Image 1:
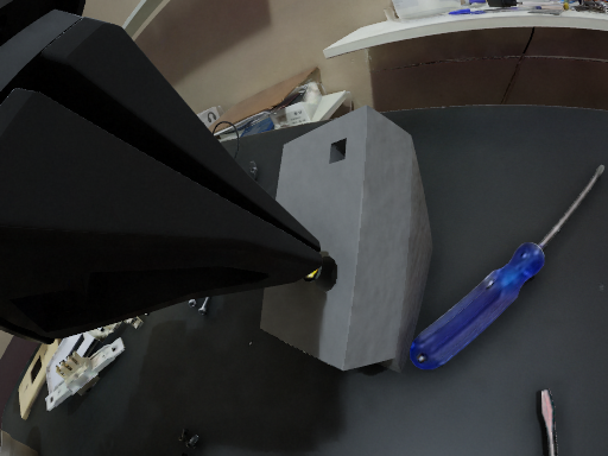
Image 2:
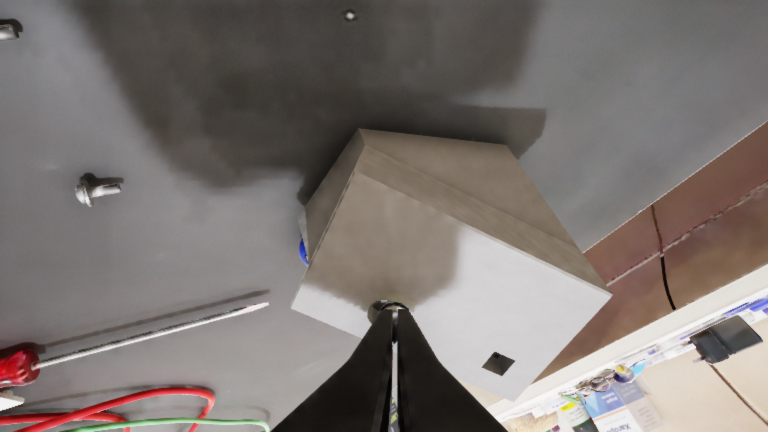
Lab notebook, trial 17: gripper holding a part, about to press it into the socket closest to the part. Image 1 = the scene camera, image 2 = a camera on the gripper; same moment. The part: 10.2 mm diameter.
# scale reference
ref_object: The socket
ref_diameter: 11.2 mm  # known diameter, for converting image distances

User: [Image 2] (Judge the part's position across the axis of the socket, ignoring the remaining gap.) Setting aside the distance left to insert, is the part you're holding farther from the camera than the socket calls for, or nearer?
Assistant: Nearer

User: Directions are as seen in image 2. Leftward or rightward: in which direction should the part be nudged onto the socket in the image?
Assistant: Leftward

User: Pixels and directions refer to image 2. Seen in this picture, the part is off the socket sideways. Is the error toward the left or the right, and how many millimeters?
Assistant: Toward the right, 3.1 mm
